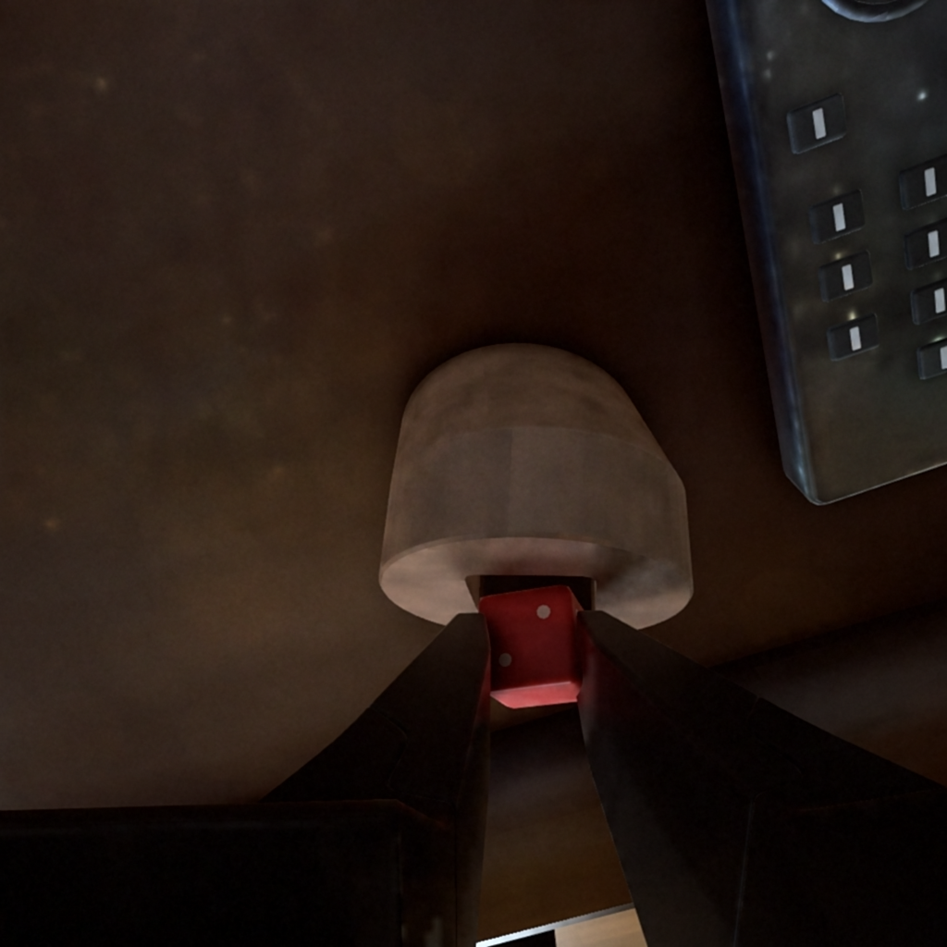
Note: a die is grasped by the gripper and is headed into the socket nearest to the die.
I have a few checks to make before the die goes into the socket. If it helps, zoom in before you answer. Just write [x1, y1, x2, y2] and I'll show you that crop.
[380, 500, 660, 780]
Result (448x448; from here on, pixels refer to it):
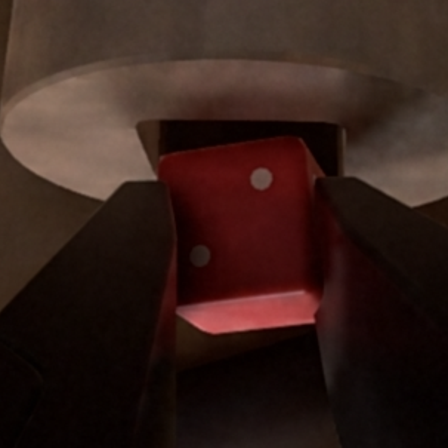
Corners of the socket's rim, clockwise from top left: (130, 118), (346, 121), (344, 187), (158, 183)
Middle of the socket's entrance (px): (244, 155)
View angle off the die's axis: 71.4 deg
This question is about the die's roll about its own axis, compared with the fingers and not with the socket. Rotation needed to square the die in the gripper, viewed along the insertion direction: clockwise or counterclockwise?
Clockwise
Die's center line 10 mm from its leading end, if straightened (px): (241, 269)
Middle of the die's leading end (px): (244, 163)
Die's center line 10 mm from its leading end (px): (253, 269)
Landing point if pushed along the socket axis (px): (244, 153)
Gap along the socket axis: 0.9 mm
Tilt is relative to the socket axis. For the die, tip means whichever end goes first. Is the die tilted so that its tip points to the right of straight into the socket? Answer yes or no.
no
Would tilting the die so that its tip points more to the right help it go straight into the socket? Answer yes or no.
yes
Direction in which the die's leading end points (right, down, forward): [-0.04, -0.87, 0.48]
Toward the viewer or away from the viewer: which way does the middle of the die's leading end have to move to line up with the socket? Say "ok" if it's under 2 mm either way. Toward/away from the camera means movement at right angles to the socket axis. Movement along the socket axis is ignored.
ok
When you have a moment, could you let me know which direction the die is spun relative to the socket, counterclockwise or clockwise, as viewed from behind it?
Counterclockwise
